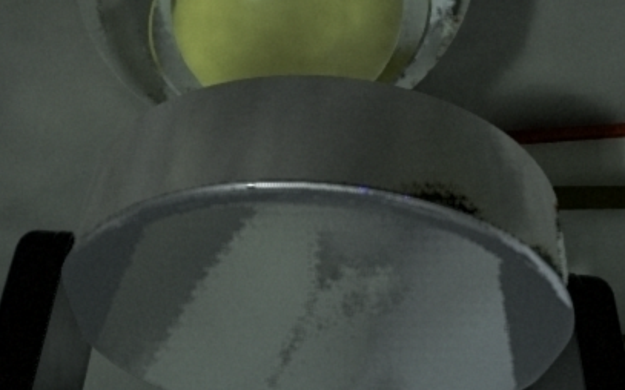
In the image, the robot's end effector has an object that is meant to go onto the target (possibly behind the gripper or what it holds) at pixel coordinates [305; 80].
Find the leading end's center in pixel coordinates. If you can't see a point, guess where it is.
(321, 241)
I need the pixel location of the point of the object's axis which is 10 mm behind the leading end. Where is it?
(315, 305)
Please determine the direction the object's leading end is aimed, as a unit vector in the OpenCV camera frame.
[0.07, -0.80, 0.60]
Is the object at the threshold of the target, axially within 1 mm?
no
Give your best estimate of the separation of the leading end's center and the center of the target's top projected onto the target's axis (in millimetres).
33.7
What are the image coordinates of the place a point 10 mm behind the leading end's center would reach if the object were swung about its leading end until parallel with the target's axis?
(334, 304)
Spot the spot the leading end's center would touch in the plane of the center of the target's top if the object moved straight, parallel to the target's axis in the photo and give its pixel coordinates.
(284, 73)
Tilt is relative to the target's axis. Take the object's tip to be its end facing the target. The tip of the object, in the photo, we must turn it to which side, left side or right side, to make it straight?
left
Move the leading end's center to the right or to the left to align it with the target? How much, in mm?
3.0 mm right
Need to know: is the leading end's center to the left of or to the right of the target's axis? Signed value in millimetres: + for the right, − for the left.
-3.0
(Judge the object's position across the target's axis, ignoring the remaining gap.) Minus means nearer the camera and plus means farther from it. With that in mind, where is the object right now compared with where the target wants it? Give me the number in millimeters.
-2.7 mm
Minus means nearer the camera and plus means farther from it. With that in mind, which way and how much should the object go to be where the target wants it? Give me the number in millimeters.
+2.7 mm
